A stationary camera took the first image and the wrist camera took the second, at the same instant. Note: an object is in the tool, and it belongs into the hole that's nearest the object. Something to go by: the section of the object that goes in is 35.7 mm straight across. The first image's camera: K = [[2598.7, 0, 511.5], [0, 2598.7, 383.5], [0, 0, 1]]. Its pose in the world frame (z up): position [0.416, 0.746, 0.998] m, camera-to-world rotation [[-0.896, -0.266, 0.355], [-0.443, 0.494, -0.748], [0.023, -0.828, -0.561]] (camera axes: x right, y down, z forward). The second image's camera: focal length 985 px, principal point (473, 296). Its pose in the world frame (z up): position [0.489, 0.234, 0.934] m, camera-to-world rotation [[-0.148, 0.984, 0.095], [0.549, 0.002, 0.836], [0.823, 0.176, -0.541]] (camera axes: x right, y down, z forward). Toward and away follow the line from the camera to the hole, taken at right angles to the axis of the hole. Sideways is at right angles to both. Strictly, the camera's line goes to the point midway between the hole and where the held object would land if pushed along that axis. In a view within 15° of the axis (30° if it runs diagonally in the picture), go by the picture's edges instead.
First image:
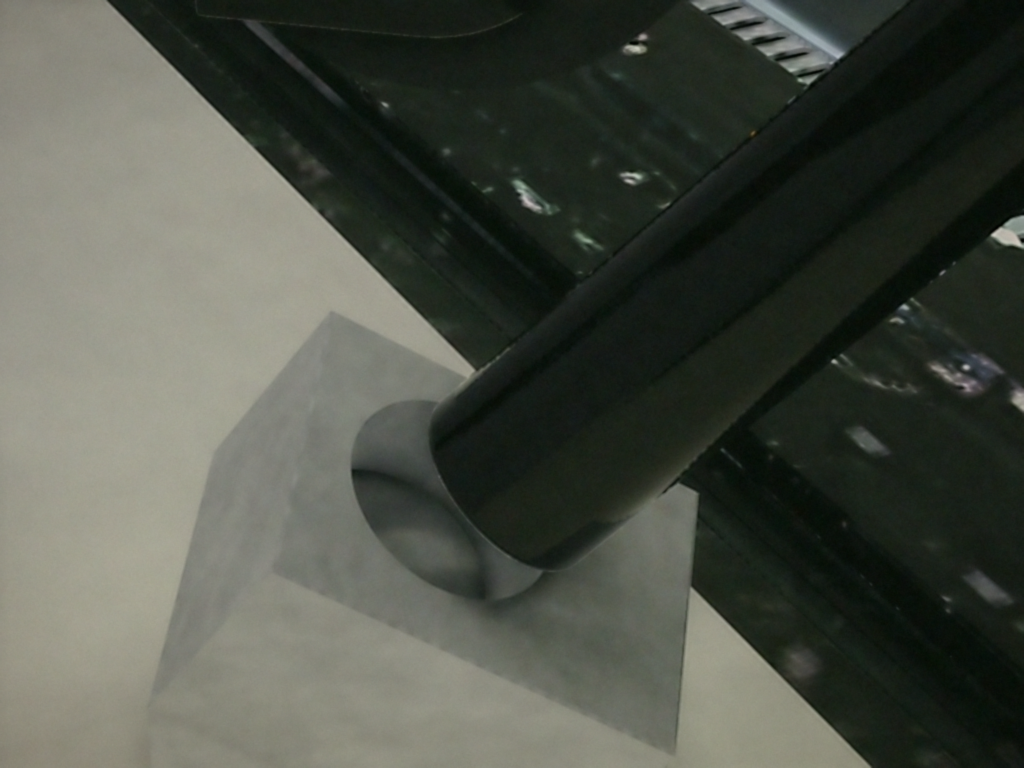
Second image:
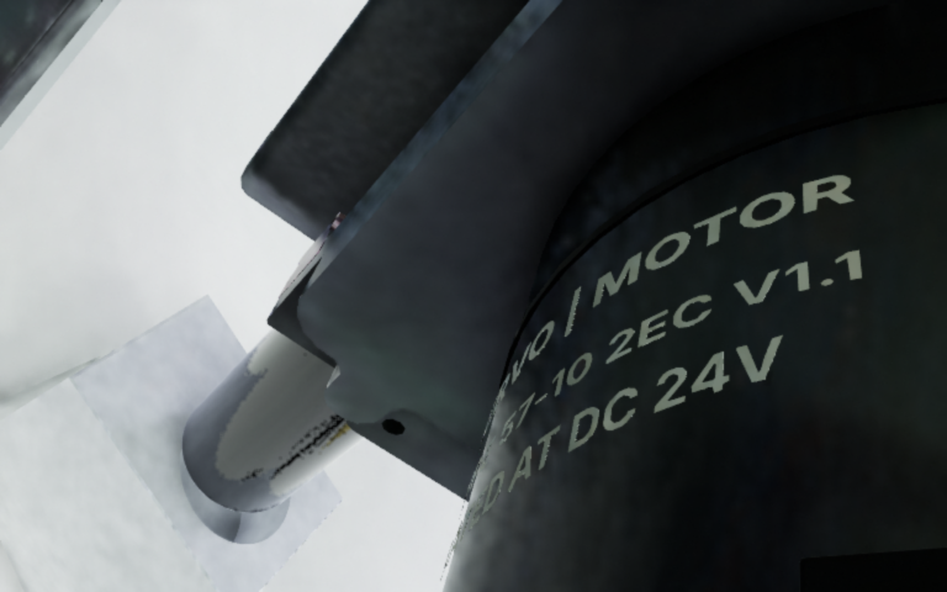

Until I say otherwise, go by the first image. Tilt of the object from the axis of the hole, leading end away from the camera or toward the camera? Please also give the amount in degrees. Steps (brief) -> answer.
Leading end at (500, 488)
50 mm back along its center line: (714, 312)
If it were straight, that would be at (665, 321)
The difference has a component of 50.9 px away from the camera
At about 3.89 px/mm, that's 50.9 / 3.89 = 13.1 mm
Its tail end leans asin(13.1 / 50) = 15° that way, so its leading end points toward the camera
=> Toward, 15°
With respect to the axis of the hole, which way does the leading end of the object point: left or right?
Left
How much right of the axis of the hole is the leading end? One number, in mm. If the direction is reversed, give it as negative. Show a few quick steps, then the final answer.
Leading end at (500, 488), hole at (453, 497)
Gap along the axis ≈ 6.5 mm
Pushed straight in, it lands at (481, 508)
Its miss has a component of 27.3 px right
Scale that way ≈ 5.9 px/mm
Offset = 27.3 / 5.9 = 4.6 mm
=> +4.6
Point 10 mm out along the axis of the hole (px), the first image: (483, 466)
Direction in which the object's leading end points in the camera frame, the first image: [-0.68, 0.58, 0.44]
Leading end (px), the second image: (241, 453)
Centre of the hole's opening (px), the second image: (238, 475)
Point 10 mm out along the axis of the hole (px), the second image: (261, 464)
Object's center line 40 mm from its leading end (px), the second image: (305, 395)
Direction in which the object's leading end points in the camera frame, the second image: [-0.56, 0.48, 0.68]
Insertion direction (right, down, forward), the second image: [-0.77, 0.40, 0.50]
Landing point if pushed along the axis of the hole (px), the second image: (226, 460)
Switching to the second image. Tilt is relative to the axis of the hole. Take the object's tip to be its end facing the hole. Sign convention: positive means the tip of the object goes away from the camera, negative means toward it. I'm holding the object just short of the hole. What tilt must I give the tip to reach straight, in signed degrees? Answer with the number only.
-14
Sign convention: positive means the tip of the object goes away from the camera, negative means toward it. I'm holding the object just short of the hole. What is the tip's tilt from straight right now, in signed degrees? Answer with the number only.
14
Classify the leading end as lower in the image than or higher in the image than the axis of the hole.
Higher
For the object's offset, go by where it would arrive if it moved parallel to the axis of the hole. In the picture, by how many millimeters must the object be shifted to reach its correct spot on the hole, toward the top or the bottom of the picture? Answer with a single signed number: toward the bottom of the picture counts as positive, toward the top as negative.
+5.2 mm
